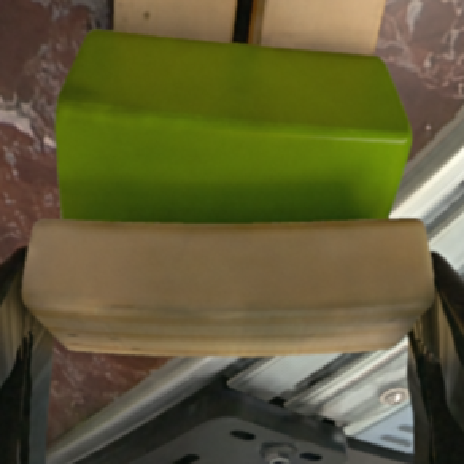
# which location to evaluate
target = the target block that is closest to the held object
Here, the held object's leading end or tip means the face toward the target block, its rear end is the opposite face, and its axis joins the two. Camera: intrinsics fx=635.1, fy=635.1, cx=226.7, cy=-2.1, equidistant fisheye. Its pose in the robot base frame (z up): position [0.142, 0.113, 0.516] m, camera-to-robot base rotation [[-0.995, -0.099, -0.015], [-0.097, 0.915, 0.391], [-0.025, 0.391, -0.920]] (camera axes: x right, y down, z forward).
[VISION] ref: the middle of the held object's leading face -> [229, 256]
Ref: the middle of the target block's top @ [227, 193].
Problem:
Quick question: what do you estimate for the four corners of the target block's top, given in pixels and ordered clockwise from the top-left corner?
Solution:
[51, 103], [417, 137], [377, 260], [60, 233]
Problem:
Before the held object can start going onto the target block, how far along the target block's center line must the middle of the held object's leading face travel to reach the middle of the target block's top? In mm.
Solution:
9.0 mm
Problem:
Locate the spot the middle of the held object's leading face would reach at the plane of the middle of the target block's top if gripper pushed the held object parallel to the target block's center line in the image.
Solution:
[230, 221]
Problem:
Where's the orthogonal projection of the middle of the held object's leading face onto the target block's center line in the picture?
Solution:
[226, 229]
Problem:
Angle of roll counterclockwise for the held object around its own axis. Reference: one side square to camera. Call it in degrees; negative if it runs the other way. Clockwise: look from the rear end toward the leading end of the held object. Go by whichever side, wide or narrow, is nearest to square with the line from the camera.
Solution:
1.1
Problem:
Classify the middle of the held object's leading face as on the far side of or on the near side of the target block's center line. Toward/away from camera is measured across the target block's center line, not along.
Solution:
Far side
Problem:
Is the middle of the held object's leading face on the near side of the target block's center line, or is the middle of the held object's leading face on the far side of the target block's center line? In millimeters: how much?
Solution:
Far side, 6.6 mm
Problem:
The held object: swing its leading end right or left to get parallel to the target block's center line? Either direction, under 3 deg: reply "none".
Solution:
none
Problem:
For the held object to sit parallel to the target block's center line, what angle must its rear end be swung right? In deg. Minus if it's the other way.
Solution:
-1.5
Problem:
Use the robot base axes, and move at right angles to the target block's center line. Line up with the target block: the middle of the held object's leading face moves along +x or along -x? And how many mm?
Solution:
+x, 1.2 mm
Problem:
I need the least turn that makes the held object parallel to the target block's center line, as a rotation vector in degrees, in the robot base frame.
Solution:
[21, 3, 0]
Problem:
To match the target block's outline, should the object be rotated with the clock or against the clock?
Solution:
with
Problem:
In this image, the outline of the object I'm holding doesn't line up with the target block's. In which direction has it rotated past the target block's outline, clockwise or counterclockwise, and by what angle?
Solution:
Counterclockwise, 6.3°.
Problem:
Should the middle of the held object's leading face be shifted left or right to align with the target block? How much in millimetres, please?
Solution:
Left, 0.7 mm
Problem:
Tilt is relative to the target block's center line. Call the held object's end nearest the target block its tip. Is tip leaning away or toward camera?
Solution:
toward
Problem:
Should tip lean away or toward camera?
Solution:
away
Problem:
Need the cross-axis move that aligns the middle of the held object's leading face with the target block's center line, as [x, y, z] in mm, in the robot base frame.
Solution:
[1.2, -6.5, 0.0]
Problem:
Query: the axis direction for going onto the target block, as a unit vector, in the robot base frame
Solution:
[0.00, 0.00, -1.00]
